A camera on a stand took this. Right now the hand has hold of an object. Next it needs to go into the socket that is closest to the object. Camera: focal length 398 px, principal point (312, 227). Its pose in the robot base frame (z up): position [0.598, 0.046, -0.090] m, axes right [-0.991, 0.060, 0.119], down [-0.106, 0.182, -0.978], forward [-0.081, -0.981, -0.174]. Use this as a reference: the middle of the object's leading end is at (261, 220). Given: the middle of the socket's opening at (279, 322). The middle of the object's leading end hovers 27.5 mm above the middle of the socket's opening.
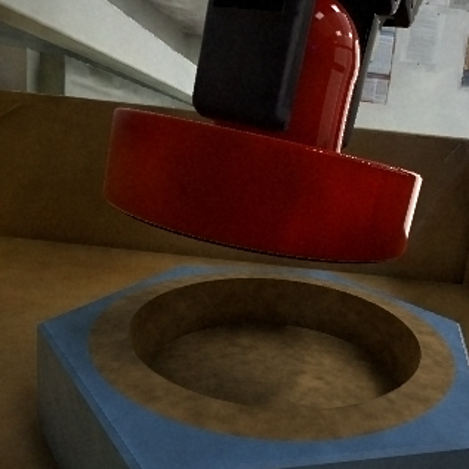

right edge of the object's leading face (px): (397, 247)
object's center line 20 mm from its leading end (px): (276, 143)
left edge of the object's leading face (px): (115, 191)
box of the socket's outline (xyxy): [129, 278, 421, 408]
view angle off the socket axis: 66°
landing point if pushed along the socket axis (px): (252, 318)

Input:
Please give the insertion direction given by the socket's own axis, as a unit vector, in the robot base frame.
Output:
[0.00, 0.00, -1.00]

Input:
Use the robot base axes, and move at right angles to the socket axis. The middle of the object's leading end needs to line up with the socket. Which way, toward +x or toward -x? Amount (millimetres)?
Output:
-x, 7.7 mm

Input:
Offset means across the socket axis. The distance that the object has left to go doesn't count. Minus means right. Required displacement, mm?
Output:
-7.7 mm

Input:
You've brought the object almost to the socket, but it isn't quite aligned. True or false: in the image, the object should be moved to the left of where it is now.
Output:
False

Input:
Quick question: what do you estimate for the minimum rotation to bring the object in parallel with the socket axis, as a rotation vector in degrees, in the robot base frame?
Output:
[0, 5, 0]

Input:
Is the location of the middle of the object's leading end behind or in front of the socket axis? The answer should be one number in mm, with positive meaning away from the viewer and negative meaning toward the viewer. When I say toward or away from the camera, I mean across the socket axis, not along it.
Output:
0.7

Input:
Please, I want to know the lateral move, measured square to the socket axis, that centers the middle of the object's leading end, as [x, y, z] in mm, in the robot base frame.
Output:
[-7.7, 0.6, 0.0]

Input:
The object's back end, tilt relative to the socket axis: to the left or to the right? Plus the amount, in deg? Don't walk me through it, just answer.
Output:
right, 5°

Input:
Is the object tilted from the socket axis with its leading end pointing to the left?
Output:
yes
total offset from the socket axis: 7.7 mm
